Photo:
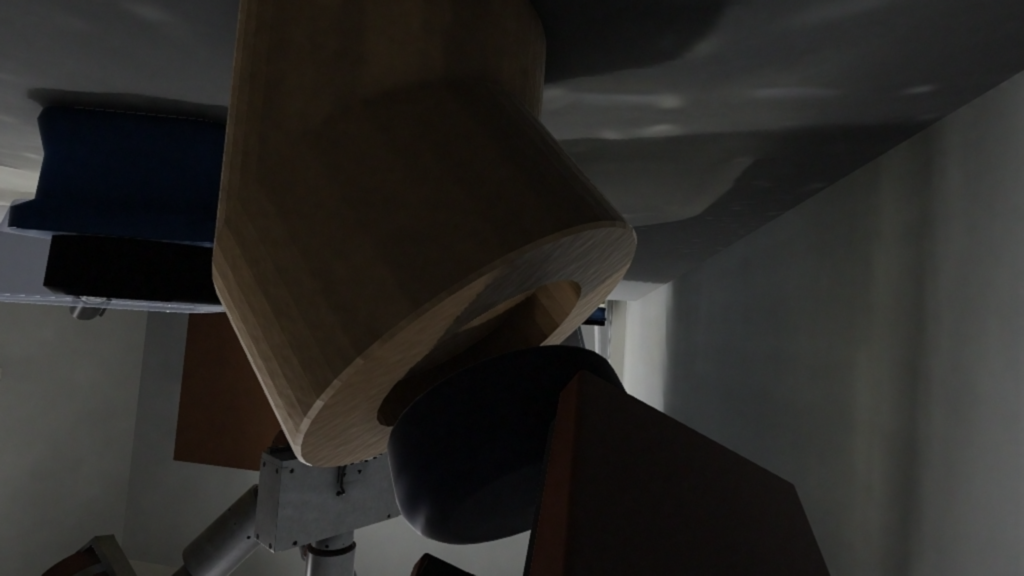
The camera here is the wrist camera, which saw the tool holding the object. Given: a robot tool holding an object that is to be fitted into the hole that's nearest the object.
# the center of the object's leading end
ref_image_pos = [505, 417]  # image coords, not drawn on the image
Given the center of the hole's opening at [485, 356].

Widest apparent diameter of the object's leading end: 239 px
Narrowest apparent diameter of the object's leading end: 110 px
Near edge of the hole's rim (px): [466, 324]
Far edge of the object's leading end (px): [525, 458]
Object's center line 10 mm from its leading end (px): [529, 482]
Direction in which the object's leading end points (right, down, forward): [-0.33, -0.71, 0.63]
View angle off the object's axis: 64 deg
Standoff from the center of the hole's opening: 9 mm
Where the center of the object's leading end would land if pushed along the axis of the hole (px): [472, 366]

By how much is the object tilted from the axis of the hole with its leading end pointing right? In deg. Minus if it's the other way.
12

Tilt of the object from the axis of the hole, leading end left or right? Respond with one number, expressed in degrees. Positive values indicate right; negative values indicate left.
12

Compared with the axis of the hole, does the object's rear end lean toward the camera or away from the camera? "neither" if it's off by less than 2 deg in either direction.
Toward

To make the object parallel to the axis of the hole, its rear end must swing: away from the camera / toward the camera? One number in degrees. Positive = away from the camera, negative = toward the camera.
19

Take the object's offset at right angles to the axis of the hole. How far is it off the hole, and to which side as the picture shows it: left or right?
2 mm to the left

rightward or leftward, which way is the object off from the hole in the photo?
leftward
